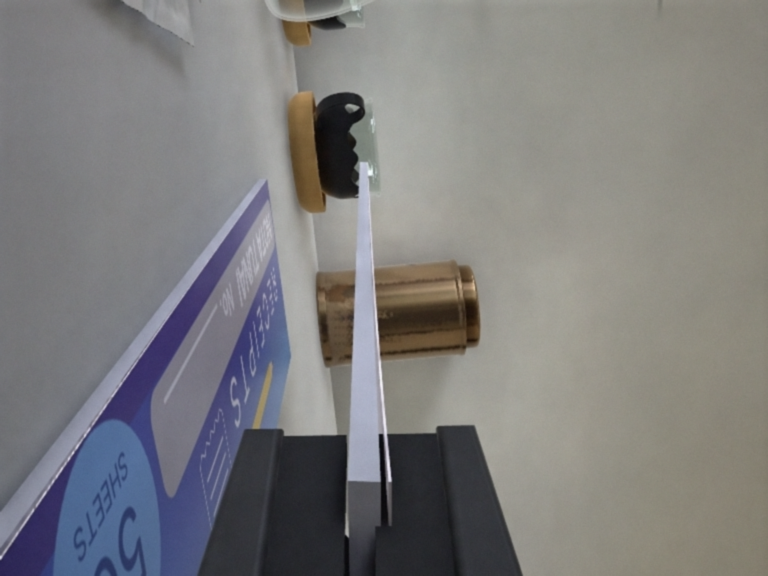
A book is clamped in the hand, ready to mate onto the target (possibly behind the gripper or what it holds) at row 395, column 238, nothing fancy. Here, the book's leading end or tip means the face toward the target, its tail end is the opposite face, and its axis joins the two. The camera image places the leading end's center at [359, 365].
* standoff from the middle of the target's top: 38.9 mm

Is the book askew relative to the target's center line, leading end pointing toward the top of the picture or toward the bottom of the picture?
up
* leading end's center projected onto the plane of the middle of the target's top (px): [233, 377]

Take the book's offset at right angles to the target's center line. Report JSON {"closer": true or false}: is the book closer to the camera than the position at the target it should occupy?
{"closer": true}

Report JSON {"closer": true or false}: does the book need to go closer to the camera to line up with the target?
{"closer": false}

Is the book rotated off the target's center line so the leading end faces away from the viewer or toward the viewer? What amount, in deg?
toward, 1°

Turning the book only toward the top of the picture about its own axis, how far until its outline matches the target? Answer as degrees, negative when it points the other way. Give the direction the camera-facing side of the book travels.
-1
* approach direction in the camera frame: [-1.00, 0.10, -0.02]

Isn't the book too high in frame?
Yes
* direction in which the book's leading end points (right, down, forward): [-1.00, 0.01, -0.03]
